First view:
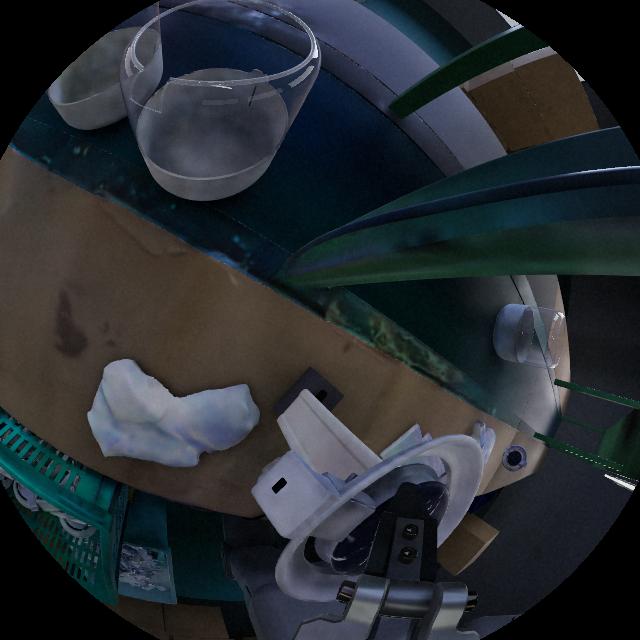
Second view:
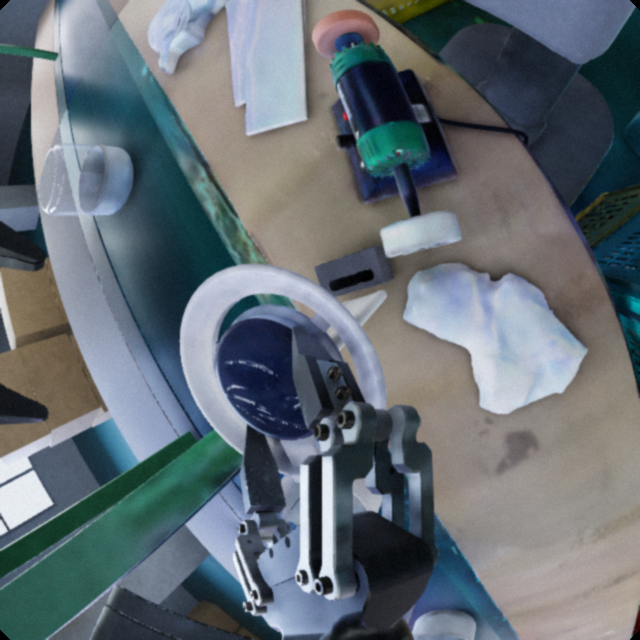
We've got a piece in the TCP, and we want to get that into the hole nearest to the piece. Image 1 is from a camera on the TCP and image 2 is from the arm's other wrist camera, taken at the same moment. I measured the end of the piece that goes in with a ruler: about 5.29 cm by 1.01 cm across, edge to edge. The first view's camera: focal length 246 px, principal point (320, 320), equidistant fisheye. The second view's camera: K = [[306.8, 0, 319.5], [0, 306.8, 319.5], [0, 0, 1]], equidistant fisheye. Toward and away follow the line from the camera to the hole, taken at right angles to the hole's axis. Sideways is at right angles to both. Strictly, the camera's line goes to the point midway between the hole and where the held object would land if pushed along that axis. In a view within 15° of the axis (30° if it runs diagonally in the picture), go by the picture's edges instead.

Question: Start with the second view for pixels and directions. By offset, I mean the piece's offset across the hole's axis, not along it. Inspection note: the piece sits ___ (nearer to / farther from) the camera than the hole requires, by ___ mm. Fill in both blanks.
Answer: Nearer to, 8.3 mm

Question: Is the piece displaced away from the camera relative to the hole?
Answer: No

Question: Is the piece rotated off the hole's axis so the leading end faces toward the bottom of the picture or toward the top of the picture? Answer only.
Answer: up

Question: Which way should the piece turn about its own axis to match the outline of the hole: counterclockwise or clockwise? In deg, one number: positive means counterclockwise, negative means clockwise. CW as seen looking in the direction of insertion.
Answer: -2
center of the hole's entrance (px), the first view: (310, 407)
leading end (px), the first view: (293, 406)
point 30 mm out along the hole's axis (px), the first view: (320, 418)
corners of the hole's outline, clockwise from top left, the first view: (322, 388), (328, 393), (299, 425), (292, 420)
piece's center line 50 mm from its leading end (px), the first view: (306, 426)
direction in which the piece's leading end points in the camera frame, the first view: [-0.37, -0.07, 0.93]
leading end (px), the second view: (364, 300)
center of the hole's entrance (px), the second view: (350, 280)
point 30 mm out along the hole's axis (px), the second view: (341, 283)
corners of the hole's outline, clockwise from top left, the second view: (328, 281), (371, 268), (375, 279), (331, 292)
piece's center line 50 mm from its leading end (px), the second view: (350, 312)
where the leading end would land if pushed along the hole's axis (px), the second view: (366, 298)
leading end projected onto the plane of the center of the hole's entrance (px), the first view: (290, 403)

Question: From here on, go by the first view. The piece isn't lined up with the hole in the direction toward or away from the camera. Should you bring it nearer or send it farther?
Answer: Farther

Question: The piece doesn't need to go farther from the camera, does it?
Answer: Yes, it does.
